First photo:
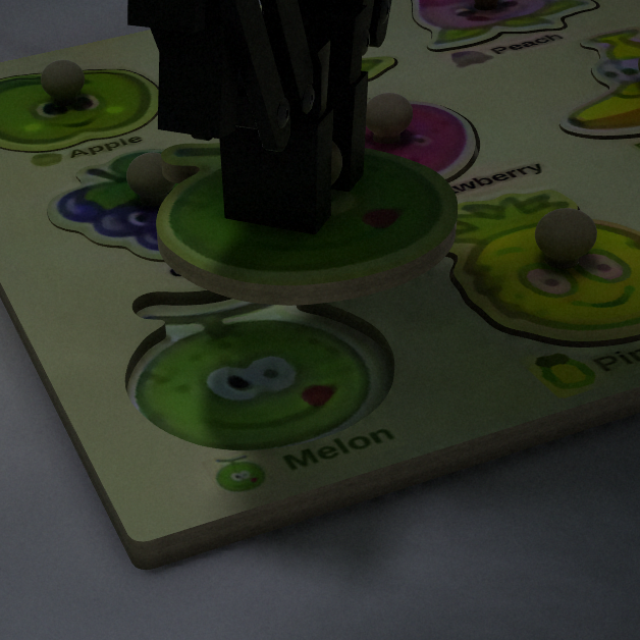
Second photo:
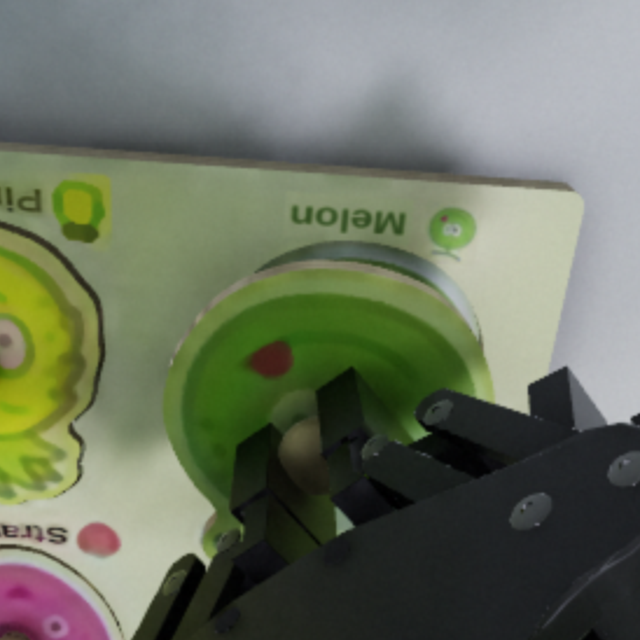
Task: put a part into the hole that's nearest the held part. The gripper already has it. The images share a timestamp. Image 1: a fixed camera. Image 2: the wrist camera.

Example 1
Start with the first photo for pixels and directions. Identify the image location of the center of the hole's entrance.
[245, 350]
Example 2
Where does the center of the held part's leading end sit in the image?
[287, 212]
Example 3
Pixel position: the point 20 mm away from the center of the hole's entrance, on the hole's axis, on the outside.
[242, 269]
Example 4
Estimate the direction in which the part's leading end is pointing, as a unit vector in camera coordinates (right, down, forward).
[0.08, 0.76, 0.64]
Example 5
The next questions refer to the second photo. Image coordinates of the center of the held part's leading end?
[328, 439]
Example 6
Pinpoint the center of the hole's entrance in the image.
[346, 392]
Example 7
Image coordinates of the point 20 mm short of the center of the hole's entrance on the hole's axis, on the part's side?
[353, 440]
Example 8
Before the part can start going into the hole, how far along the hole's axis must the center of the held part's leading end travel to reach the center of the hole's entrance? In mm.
35.1 mm
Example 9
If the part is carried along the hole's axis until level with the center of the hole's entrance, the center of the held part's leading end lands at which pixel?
[320, 354]
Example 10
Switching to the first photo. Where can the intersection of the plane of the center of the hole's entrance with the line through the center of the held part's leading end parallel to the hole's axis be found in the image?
[288, 364]
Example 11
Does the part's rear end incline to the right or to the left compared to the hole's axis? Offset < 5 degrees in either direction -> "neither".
neither
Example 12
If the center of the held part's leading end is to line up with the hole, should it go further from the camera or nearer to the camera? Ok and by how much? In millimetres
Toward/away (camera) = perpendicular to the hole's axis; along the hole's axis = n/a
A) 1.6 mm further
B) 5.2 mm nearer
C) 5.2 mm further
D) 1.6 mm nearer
C
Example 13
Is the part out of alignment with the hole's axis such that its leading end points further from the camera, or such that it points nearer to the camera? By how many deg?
Nearer, 1 degree
